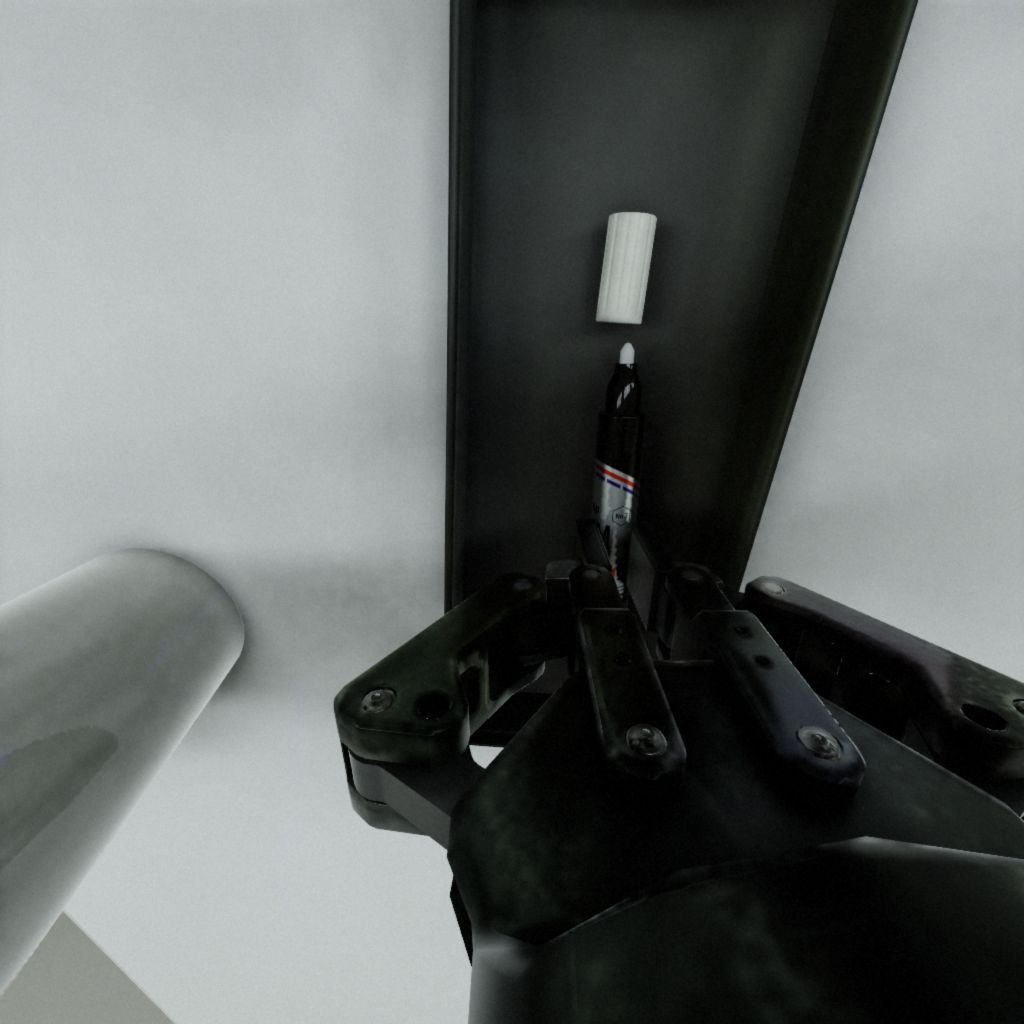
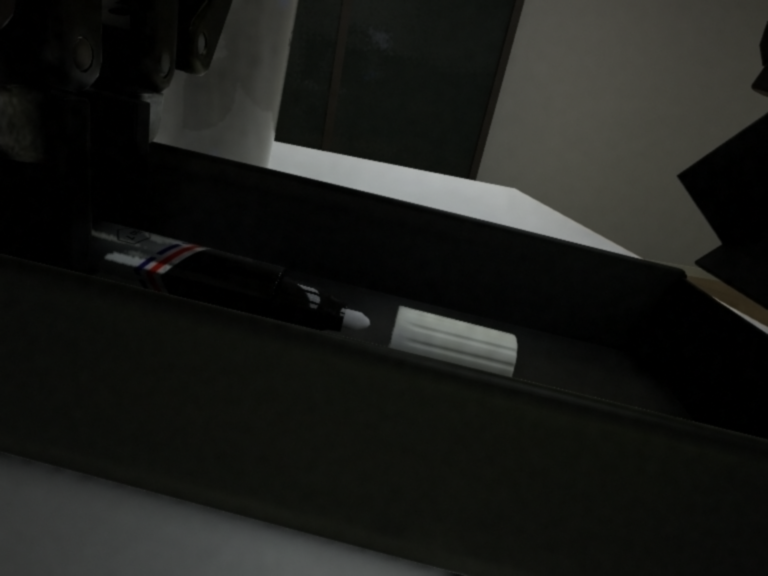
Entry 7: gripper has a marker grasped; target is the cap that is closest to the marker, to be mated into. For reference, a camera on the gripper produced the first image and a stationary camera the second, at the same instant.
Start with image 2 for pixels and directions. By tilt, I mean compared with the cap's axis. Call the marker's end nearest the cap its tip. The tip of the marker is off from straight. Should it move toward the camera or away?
toward
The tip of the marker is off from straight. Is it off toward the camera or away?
away
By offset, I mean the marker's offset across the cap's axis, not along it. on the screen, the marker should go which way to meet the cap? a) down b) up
a
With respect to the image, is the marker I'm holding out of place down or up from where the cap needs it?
up
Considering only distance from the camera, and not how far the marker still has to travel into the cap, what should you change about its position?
Move it farther from the camera
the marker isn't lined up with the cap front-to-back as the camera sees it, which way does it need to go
back, away from the camera
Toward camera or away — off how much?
4.2 mm toward the camera.
